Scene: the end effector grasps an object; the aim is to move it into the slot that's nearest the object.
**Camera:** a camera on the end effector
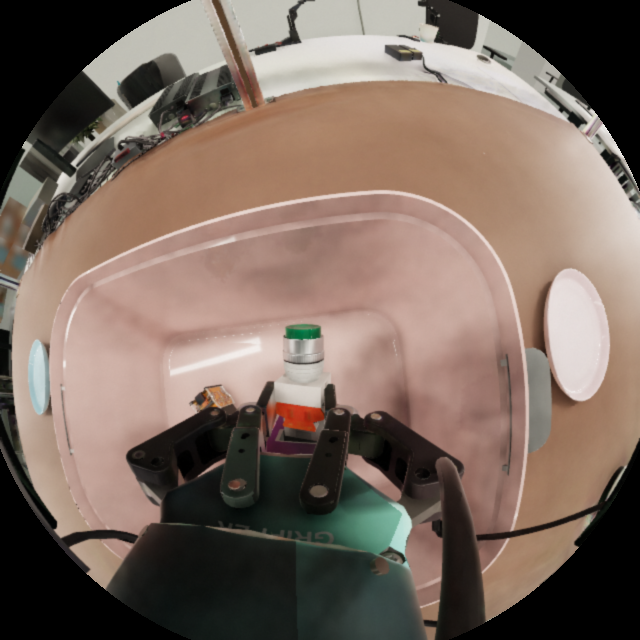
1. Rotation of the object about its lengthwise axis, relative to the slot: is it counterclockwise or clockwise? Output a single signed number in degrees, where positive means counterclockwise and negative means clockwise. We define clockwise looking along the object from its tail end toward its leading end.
-11.0
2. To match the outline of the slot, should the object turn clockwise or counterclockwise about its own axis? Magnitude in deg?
Counterclockwise, 11.0°
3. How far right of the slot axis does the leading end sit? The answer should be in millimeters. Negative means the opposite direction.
1.6
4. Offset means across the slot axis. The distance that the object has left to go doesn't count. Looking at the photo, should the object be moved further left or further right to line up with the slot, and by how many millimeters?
Further left, 1.6 mm
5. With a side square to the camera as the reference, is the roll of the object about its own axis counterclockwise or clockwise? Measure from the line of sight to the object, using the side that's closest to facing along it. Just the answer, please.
Clockwise
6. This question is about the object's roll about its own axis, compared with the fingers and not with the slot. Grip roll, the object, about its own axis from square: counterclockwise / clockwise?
Clockwise
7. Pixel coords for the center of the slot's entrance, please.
x=303, y=436
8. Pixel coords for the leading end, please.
x=305, y=435
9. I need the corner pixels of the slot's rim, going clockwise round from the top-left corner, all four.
x=283, y=430, x=327, y=432, x=326, y=443, x=279, y=440
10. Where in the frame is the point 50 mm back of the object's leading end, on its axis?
x=304, y=373
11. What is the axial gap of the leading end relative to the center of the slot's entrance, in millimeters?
1.1 mm
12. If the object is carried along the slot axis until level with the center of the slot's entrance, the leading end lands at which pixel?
x=305, y=436
